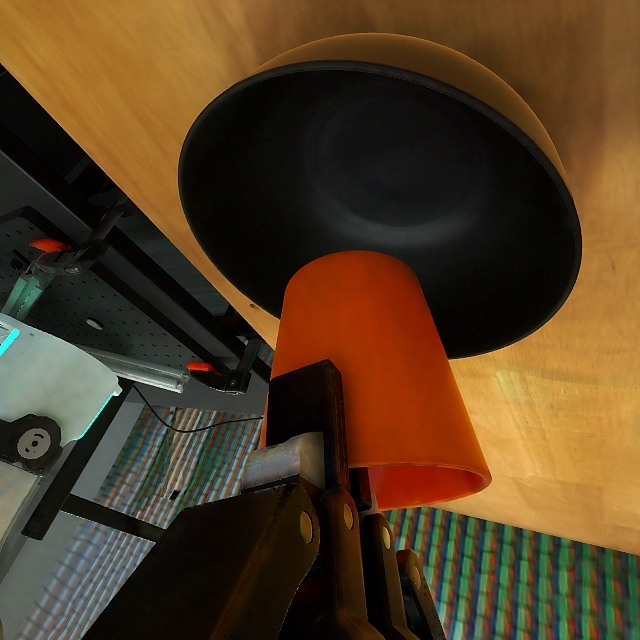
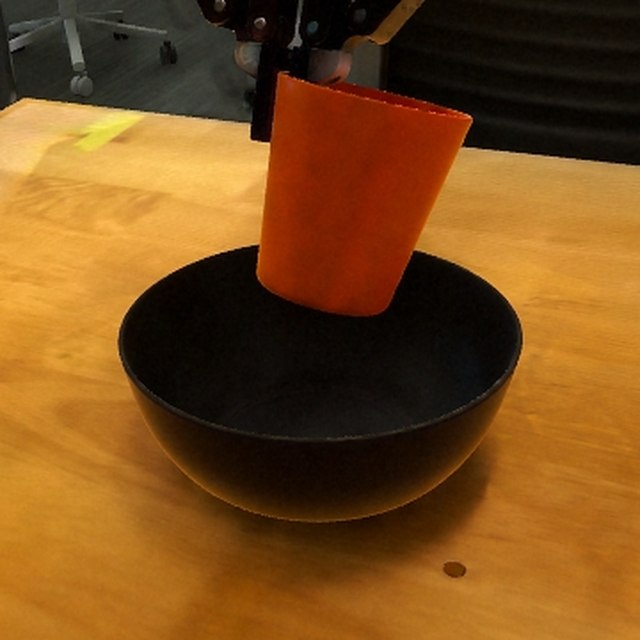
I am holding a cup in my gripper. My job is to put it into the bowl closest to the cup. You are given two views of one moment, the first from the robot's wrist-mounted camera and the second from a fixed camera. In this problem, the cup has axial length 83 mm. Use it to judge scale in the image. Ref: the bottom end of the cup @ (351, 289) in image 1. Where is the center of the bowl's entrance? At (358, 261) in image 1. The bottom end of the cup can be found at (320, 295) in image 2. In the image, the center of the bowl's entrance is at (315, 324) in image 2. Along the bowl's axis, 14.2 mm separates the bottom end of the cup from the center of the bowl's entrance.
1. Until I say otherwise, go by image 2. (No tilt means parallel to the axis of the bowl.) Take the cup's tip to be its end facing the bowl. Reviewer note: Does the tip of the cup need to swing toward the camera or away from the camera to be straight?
The tip needs to swing 14° away from the camera.
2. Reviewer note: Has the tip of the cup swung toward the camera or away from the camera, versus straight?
The tip has swung 14° toward the camera.
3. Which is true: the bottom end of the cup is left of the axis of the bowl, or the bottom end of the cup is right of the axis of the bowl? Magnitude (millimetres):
Right, 1.9 mm
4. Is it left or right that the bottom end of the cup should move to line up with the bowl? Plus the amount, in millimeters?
Left, 1.9 mm
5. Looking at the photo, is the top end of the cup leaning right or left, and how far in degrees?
Right, 15°
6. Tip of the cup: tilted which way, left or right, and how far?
15° to the left
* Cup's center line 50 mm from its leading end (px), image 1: (361, 398)
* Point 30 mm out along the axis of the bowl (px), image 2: (315, 261)
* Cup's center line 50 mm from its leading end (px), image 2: (352, 178)
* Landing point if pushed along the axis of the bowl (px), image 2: (320, 325)
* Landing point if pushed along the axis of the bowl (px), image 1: (359, 264)
